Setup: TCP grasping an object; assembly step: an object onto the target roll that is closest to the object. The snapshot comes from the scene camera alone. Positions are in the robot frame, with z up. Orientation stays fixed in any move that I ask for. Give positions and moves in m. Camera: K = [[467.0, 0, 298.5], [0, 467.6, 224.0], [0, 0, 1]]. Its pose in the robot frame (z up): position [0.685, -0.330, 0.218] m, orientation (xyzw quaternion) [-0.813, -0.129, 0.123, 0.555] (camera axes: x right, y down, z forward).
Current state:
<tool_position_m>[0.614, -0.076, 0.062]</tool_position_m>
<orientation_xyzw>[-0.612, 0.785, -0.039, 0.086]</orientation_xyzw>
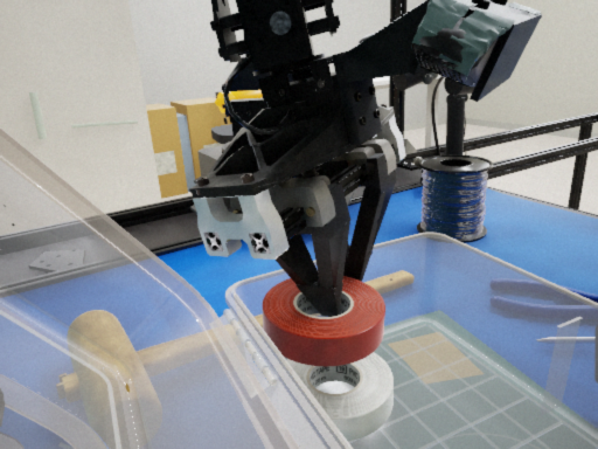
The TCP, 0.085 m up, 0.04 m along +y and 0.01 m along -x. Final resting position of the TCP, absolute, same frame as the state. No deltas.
[0.604, -0.036, 0.147]
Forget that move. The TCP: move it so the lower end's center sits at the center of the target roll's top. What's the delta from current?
[0.006, 0.001, -0.035]
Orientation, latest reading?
[-0.612, 0.785, -0.039, 0.086]
